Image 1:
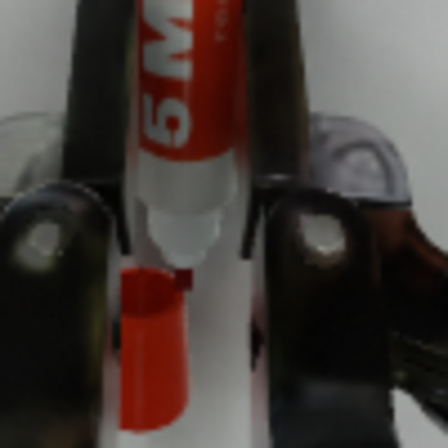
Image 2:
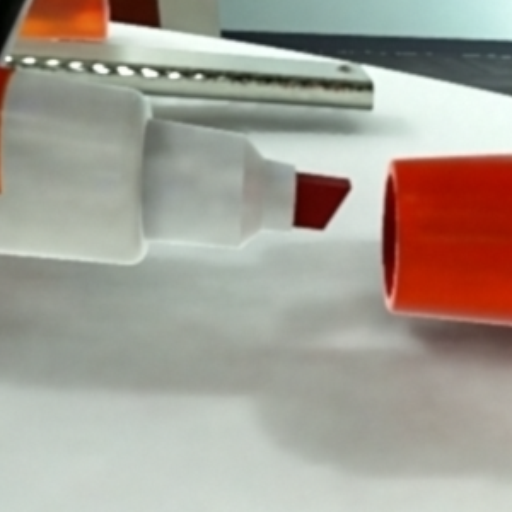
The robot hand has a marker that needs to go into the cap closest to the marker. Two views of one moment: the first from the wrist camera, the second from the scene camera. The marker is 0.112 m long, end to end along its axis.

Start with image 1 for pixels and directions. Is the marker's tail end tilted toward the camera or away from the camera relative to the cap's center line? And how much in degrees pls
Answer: 5° toward
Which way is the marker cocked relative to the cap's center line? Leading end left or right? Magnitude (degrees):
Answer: 1° right
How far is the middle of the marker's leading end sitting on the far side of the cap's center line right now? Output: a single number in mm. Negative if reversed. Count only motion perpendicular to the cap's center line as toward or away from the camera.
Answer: -2
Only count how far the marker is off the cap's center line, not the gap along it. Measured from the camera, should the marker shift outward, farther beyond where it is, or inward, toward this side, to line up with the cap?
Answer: Outward
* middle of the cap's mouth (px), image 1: (141, 292)
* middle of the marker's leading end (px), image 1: (183, 283)
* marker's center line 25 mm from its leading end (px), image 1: (185, 163)
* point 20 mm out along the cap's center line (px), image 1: (142, 193)
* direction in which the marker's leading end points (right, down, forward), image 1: [-0.03, 0.84, 0.54]
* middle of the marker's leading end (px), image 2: (349, 197)
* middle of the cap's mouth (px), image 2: (389, 237)
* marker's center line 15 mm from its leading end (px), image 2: (197, 178)
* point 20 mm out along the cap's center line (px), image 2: (177, 230)
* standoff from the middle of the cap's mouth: 3 mm
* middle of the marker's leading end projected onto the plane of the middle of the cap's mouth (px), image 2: (382, 199)
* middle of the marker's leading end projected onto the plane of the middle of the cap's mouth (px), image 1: (182, 299)
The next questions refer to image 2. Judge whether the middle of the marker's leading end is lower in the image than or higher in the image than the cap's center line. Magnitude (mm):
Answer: 4 mm higher
